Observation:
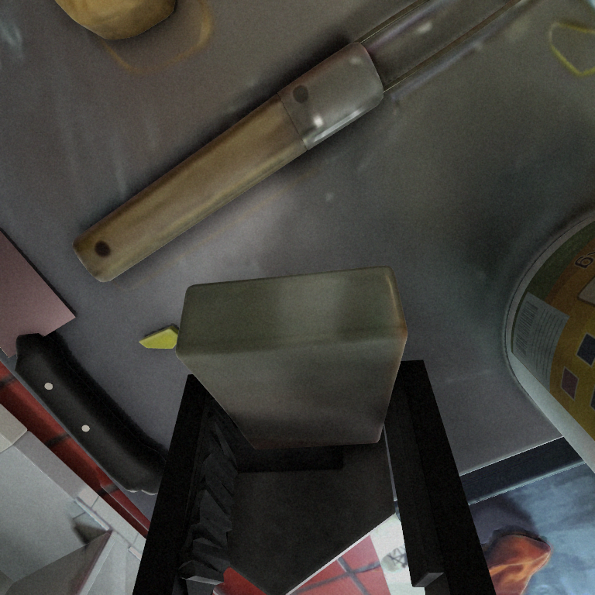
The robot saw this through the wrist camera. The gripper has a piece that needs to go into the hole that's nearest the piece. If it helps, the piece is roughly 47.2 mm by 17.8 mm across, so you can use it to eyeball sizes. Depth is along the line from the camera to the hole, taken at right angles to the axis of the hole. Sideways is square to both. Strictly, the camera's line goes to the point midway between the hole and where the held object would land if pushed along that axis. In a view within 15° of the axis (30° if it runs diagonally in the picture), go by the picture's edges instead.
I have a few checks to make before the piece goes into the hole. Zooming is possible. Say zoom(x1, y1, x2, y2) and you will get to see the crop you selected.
zoom(120, 240, 440, 560)
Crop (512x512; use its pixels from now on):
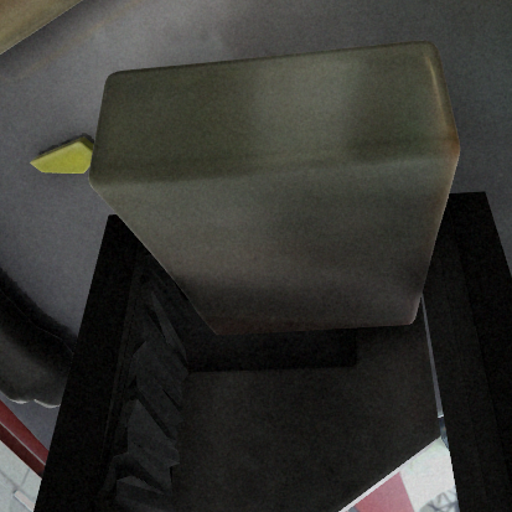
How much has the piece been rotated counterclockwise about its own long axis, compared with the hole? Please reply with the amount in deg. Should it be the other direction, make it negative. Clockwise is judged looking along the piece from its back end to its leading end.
1
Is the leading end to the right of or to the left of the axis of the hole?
Right
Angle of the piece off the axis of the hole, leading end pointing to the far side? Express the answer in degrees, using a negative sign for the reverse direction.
1
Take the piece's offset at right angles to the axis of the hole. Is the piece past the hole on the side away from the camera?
Yes
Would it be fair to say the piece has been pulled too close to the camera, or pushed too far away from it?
pushed
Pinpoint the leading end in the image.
(310, 293)
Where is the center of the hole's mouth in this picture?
(253, 327)
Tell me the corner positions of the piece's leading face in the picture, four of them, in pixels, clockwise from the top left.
(216, 263), (402, 251), (413, 326), (214, 337)
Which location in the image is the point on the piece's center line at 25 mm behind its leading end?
(301, 257)
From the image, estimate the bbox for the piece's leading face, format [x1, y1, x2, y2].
[214, 251, 413, 337]
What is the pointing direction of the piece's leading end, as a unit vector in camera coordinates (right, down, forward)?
[0.11, 0.56, 0.82]
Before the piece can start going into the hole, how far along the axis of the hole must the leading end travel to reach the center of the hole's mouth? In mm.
0.9 mm
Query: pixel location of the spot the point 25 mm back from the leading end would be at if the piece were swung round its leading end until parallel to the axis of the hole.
(300, 256)
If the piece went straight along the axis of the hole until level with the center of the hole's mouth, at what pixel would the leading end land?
(310, 294)
